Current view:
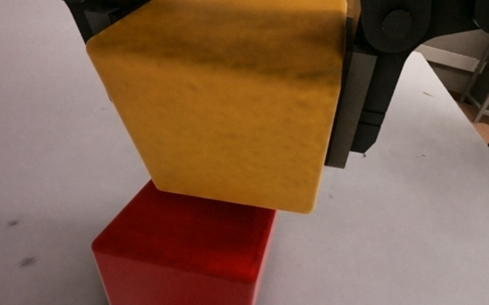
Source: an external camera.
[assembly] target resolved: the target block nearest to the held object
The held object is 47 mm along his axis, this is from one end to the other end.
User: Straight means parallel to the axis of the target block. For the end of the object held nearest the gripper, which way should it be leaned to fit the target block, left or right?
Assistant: right

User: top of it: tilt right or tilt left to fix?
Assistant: right

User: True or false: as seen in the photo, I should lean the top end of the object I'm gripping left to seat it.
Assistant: False

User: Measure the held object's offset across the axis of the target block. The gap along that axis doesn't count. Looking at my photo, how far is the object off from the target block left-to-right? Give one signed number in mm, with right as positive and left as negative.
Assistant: +14.3 mm

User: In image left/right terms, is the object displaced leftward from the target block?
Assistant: No

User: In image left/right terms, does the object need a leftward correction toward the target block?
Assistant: Yes

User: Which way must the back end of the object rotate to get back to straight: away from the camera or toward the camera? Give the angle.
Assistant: Away from the camera, 12°

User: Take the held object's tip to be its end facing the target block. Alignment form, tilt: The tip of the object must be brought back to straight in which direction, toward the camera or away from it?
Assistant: The tip must be brought back 12° toward the camera.

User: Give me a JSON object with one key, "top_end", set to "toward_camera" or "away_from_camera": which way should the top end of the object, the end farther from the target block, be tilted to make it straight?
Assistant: {"top_end": "away_from_camera"}

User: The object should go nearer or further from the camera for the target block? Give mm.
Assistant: Nearer, 9.4 mm.

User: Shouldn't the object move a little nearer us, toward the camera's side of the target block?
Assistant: Yes
